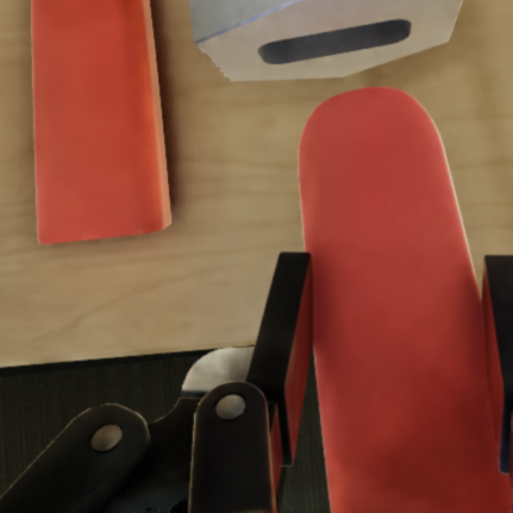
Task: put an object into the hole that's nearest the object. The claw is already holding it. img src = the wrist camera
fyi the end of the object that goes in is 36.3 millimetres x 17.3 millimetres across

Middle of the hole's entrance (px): (335, 43)
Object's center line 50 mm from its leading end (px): (394, 296)
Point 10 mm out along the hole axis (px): (342, 80)
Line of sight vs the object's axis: 78°
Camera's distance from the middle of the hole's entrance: 16.7 cm
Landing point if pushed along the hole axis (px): (351, 44)

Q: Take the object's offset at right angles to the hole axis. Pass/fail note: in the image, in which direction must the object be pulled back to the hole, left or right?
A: Left

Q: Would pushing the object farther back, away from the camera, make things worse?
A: Yes

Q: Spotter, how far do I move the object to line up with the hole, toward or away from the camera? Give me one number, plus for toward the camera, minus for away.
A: +3 mm

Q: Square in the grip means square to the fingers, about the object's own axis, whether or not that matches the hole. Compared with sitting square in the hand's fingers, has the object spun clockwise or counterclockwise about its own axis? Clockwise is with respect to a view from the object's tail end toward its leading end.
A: Counterclockwise

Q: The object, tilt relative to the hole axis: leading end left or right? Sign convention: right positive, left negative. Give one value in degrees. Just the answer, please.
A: 1

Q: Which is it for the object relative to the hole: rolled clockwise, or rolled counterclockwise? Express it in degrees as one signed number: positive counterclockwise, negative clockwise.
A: 10

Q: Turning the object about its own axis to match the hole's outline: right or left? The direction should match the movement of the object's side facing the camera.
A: Right

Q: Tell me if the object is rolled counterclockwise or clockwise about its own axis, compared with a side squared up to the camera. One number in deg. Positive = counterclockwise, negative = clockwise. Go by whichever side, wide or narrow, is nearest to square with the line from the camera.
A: 9
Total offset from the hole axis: 5 mm
